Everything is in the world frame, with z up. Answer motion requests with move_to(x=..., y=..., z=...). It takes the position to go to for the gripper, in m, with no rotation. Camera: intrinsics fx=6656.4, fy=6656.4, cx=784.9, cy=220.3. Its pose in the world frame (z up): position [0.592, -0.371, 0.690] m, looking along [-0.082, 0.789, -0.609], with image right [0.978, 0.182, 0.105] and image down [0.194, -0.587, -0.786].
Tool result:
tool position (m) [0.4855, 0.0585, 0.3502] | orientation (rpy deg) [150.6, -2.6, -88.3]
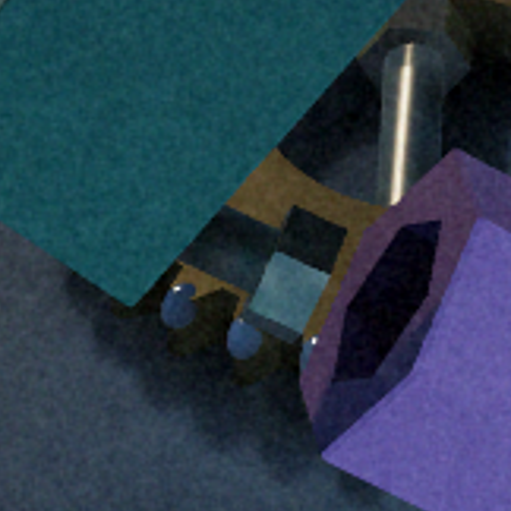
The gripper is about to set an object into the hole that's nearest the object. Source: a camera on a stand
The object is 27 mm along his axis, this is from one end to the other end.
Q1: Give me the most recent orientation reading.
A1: [150.6, -2.6, -88.3]
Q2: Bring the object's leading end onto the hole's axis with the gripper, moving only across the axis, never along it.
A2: move_to(x=0.4870, y=0.0577, z=0.3524)
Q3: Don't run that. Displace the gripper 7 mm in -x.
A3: move_to(x=0.4785, y=0.0585, z=0.3502)
